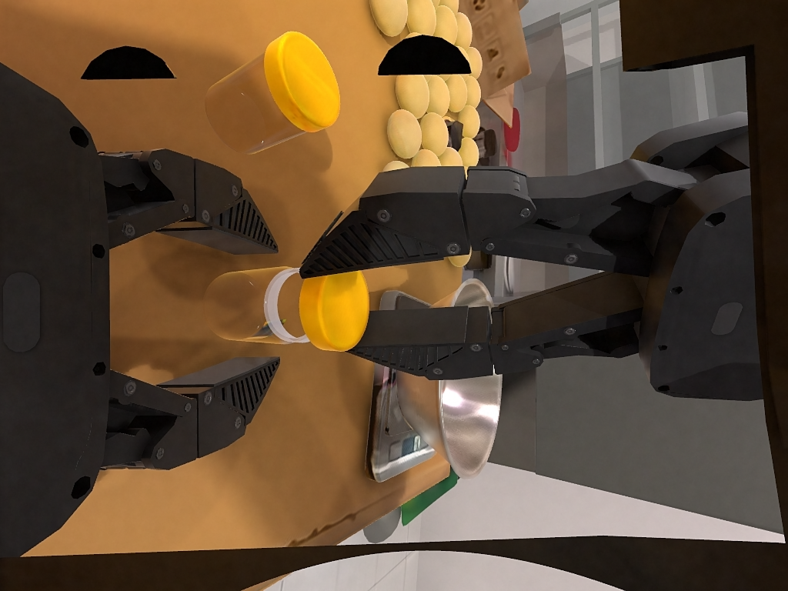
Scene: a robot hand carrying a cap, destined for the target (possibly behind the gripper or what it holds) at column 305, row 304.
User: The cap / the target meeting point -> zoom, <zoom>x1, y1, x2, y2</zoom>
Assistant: <zoom>250, 210, 410, 370</zoom>
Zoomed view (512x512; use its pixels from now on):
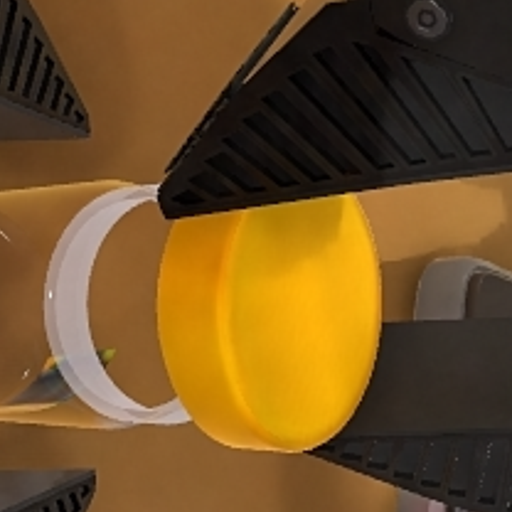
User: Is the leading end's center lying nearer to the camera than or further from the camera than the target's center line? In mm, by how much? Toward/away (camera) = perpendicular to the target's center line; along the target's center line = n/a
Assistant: 2.3 mm further
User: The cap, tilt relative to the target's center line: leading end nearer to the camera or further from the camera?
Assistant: Nearer
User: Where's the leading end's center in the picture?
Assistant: [250, 303]
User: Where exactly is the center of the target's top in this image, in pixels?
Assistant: [176, 303]
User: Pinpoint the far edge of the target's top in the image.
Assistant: [259, 302]
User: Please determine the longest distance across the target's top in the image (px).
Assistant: 239
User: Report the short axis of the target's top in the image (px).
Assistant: 181
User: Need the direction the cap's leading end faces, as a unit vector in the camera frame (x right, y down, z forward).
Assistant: [-0.90, 0.01, 0.43]
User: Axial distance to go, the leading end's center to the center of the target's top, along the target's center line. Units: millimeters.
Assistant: 14.0 mm
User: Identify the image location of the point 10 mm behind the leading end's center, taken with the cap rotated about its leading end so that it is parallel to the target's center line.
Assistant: [299, 302]
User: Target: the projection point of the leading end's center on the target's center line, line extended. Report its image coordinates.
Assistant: [239, 302]
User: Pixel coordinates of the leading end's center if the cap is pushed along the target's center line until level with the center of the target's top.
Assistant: [186, 304]
